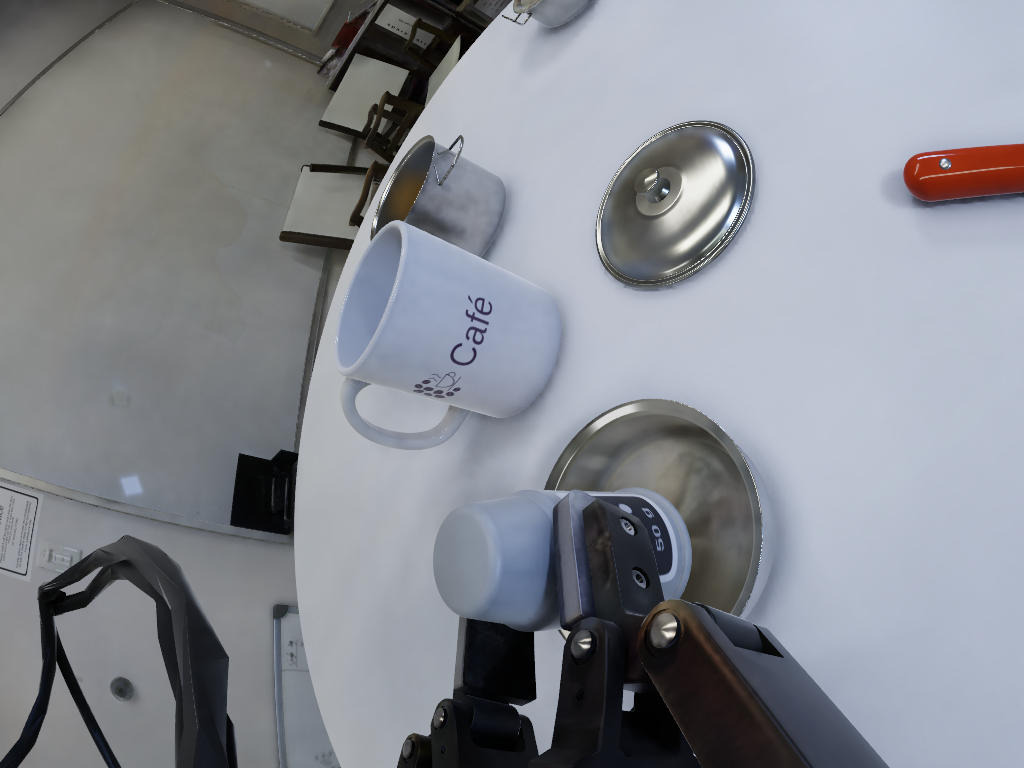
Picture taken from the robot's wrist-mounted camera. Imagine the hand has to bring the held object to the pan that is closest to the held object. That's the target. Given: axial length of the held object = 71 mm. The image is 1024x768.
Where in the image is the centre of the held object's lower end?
(635, 556)

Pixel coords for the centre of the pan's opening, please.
(629, 537)

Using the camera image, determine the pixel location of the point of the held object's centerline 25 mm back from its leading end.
(585, 559)

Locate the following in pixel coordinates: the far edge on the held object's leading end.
(584, 553)

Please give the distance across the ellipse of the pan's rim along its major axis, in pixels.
271

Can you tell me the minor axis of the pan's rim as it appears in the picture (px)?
219

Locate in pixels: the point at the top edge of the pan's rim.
(633, 404)

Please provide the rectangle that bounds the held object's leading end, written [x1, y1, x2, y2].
[584, 489, 693, 622]

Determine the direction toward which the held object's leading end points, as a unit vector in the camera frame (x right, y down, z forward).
[0.77, 0.22, 0.60]

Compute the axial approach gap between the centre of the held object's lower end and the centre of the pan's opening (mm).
2.8

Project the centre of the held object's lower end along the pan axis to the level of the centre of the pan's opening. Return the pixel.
(639, 556)

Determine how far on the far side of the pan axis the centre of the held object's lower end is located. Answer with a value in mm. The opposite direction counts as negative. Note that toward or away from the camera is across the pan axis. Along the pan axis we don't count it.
-4.7

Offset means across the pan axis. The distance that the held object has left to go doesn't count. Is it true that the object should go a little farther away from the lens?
Yes

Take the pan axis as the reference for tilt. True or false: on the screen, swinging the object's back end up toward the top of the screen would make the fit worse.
False

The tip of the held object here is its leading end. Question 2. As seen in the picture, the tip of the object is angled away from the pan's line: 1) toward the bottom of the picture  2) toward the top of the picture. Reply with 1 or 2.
2
